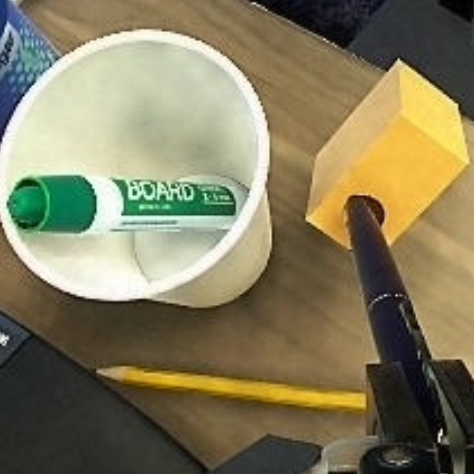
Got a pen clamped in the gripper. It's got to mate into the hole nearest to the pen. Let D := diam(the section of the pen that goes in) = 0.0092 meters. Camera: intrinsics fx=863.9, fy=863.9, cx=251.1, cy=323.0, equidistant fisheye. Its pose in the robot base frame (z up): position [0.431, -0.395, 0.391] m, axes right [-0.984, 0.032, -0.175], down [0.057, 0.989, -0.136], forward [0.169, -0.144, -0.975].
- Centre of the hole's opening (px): (363, 214)
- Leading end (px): (355, 202)
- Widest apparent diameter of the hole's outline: 44 px
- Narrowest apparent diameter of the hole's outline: 38 px
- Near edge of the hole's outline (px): (364, 195)
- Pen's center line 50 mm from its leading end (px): (378, 274)
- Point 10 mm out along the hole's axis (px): (362, 230)
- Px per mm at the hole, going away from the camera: 2.8
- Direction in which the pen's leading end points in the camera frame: [-0.01, -0.49, 0.87]
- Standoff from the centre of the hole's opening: 7 mm
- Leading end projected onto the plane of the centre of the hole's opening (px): (355, 191)
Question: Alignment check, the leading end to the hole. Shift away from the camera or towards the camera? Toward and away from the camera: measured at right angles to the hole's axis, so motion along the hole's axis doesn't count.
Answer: Away
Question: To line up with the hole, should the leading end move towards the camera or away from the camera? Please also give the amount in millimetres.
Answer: Away, 8 mm
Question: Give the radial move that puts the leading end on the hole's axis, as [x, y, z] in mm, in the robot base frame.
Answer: [-1.7, 6.0, -5.8]
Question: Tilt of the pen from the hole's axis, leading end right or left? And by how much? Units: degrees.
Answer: Left, 8 deg
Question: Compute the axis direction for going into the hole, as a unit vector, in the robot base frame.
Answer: [-0.03, -0.69, -0.72]
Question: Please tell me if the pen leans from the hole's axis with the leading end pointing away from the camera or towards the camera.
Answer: Away
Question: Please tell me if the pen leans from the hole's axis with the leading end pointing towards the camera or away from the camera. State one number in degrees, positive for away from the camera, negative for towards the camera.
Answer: 7
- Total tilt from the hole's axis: 11 deg
